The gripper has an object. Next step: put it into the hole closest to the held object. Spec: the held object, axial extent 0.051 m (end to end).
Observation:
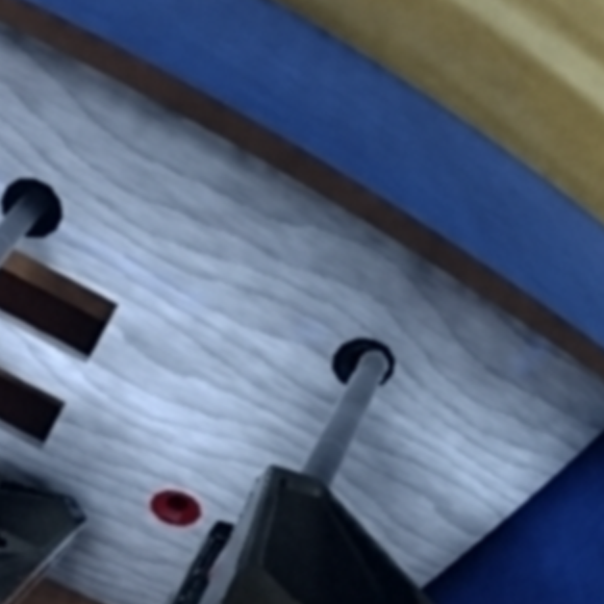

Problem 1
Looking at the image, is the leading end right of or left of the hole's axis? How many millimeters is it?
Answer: Right, 2.4 mm
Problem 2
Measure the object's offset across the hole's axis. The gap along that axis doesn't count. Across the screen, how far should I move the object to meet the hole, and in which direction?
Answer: 2.4 mm to the left
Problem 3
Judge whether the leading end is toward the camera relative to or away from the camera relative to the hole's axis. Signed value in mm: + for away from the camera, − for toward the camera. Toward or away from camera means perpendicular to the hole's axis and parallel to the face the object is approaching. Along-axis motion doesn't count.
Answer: -6.1
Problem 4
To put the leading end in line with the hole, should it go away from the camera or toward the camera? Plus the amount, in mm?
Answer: Away, 6.1 mm
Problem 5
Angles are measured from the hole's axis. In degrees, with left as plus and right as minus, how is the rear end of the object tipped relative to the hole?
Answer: +14°
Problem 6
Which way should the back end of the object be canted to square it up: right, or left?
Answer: It should be canted right.
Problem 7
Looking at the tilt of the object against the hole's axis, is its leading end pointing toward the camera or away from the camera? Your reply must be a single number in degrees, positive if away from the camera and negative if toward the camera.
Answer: 7
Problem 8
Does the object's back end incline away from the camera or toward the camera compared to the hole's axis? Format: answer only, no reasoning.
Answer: Toward
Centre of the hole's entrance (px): (363, 364)
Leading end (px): (378, 355)
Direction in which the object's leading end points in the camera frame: [0.37, -0.49, 0.79]
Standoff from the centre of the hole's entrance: 6.5 mm
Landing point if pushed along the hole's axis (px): (377, 331)
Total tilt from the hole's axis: 16°
